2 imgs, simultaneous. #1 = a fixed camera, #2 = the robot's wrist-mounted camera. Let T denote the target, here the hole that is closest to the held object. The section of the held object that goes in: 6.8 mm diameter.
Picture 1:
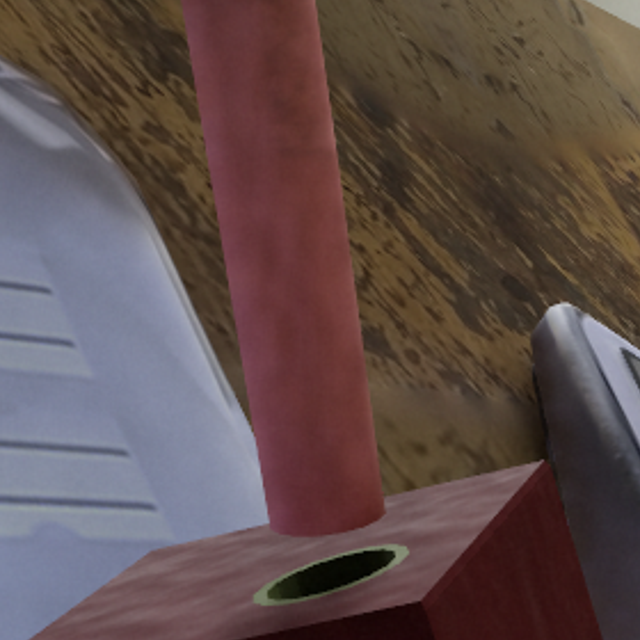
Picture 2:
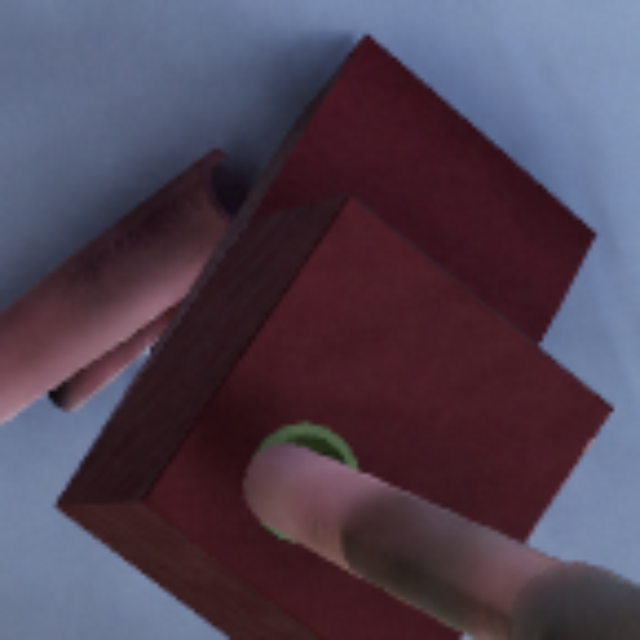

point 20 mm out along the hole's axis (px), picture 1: [219, 252]
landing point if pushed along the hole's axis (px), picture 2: [267, 484]
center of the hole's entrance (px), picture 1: [331, 574]
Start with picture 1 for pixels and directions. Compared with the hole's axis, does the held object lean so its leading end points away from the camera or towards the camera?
away
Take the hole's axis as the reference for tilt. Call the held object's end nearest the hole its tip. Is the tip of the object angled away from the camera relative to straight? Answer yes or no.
yes
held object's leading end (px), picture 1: [330, 534]
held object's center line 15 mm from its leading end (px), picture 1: [290, 279]
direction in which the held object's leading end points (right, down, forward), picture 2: [-0.19, -0.20, 0.96]
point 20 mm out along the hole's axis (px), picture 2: [403, 476]
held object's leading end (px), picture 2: [281, 483]
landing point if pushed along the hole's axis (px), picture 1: [346, 581]
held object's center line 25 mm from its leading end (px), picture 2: [364, 524]
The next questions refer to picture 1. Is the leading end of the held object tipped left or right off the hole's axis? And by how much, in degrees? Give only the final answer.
9.6° left
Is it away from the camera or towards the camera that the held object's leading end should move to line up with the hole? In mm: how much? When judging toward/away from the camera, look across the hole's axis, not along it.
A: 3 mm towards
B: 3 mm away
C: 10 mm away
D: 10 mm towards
B
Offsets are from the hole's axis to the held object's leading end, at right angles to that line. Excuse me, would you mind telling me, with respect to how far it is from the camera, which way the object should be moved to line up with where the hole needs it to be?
Farther from the camera
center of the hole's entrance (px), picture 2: [304, 483]
